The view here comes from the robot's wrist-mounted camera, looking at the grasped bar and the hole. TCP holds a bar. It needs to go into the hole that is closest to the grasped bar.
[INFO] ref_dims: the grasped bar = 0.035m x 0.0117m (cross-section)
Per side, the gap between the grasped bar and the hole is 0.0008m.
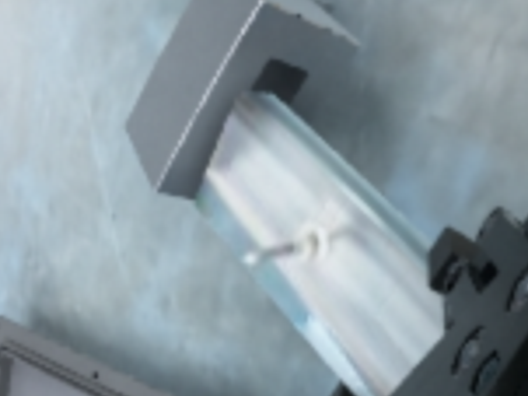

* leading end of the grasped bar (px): (231, 148)
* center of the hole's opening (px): (255, 122)
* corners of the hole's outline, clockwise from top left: (270, 56), (310, 72), (242, 183), (202, 172)
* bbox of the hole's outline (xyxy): [202, 56, 310, 183]
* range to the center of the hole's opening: 19.7 cm
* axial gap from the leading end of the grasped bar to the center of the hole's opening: 2.1 mm
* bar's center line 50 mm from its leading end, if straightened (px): (308, 267)
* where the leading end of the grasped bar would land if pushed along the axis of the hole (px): (228, 144)
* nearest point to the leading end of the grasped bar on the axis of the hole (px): (258, 126)

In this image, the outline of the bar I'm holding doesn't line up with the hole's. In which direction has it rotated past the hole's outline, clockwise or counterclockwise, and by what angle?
Counterclockwise, 5.6°.

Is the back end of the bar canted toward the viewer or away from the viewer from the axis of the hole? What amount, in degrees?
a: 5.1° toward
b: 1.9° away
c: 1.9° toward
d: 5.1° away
d

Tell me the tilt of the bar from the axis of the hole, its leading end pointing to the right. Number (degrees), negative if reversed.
-6.6

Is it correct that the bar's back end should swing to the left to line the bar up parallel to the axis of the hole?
yes

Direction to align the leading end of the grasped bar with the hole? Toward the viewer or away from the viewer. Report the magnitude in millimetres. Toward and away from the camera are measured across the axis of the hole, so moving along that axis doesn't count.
toward, 1.0 mm

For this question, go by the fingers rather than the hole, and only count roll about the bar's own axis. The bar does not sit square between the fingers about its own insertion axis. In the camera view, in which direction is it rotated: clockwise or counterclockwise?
Counterclockwise

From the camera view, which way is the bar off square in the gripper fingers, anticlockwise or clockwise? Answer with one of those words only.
anticlockwise
